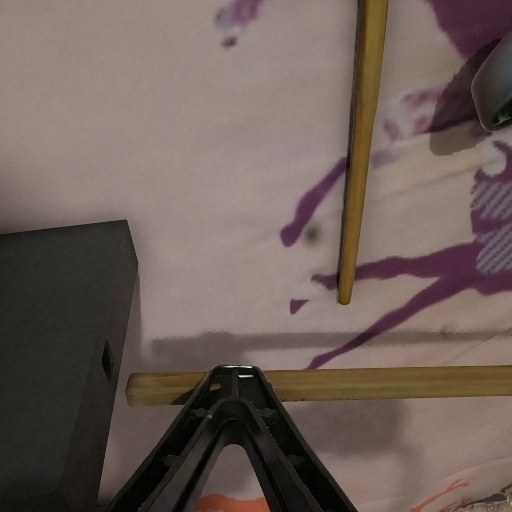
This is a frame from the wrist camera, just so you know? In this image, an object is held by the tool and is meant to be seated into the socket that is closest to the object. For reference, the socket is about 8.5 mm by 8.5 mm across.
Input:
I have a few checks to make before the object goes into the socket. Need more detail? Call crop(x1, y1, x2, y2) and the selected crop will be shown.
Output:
crop(60, 310, 230, 480)
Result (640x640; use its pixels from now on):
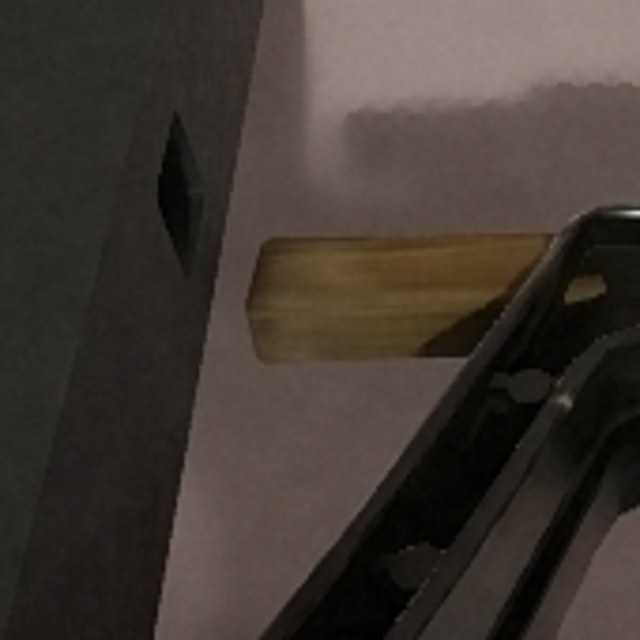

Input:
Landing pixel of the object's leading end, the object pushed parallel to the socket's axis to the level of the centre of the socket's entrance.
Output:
(225, 305)

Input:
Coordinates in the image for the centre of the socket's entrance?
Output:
(181, 194)

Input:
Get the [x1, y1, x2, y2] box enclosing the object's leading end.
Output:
[240, 233, 271, 368]

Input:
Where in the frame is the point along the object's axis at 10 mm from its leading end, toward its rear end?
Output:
(397, 297)

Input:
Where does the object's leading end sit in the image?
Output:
(256, 300)

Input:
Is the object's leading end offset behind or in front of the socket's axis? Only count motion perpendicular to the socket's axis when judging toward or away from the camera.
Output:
Behind

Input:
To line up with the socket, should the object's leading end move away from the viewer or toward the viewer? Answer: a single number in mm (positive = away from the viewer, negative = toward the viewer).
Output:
-8.9

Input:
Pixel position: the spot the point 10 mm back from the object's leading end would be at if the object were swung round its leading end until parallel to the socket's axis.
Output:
(397, 279)
